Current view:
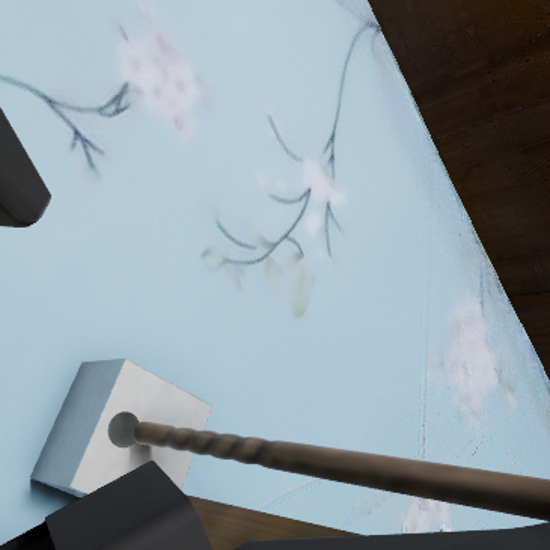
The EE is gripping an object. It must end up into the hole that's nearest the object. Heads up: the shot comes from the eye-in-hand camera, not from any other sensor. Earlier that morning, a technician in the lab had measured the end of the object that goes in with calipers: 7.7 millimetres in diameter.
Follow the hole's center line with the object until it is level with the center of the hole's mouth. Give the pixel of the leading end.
[140, 432]
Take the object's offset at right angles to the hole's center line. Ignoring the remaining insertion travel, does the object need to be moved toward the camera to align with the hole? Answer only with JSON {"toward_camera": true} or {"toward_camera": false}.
{"toward_camera": true}
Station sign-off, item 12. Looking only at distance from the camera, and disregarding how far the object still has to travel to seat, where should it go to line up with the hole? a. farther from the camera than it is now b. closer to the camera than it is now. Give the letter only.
b
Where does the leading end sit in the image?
[142, 432]
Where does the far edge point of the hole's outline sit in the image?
[140, 431]
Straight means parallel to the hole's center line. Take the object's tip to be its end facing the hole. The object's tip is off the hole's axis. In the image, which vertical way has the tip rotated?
Up
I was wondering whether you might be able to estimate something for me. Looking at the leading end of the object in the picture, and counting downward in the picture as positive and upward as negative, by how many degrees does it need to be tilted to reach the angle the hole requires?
+2°
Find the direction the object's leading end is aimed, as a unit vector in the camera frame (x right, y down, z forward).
[-0.66, 0.03, 0.75]
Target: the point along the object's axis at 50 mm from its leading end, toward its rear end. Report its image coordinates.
[234, 447]
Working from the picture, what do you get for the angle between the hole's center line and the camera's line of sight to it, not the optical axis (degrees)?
28 degrees
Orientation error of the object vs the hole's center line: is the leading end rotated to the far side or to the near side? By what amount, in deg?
Near side, 3 degrees
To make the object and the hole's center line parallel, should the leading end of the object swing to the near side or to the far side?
Far side
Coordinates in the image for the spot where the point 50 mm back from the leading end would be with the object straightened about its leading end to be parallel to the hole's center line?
[228, 439]
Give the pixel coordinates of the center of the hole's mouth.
[124, 429]
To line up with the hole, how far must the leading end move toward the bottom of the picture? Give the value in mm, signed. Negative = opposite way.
-0.3
